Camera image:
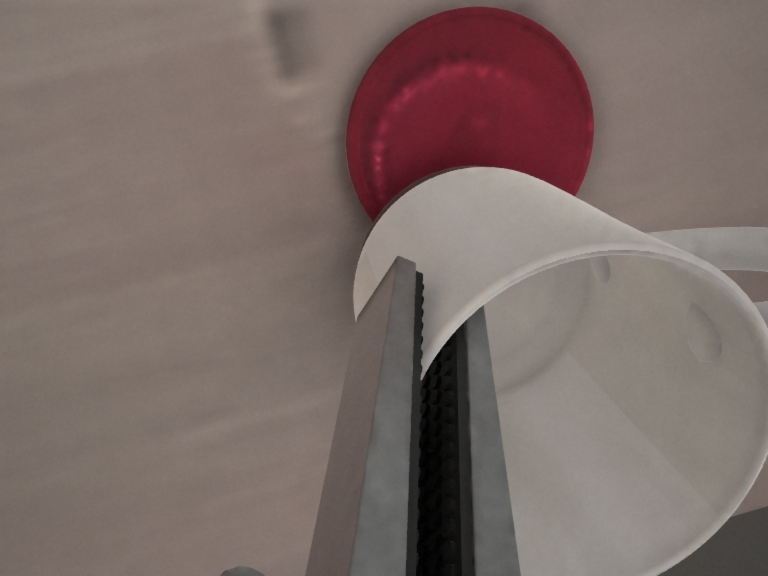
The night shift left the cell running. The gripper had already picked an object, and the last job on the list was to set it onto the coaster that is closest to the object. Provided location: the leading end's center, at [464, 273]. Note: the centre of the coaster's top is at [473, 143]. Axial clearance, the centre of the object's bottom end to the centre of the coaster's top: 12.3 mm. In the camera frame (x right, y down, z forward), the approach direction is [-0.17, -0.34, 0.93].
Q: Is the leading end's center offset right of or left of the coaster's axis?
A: Left
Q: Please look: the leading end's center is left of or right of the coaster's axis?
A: Left
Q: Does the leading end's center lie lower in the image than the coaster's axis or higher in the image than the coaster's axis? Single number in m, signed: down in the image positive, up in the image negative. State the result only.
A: 0.043
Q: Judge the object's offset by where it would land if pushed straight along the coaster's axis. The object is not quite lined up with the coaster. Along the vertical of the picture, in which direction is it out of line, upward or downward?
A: Downward
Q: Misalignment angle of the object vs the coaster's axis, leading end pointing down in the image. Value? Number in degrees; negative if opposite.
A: 0
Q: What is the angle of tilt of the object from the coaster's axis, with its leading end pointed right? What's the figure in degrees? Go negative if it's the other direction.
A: 1
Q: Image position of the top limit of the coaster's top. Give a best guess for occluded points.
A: [479, 5]
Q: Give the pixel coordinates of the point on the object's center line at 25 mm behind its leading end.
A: [484, 298]
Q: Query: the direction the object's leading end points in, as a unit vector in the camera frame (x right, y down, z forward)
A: [-0.16, -0.33, 0.93]
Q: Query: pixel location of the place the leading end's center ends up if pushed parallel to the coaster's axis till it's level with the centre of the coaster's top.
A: [455, 262]
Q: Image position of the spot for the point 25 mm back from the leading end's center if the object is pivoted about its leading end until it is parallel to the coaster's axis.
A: [485, 298]
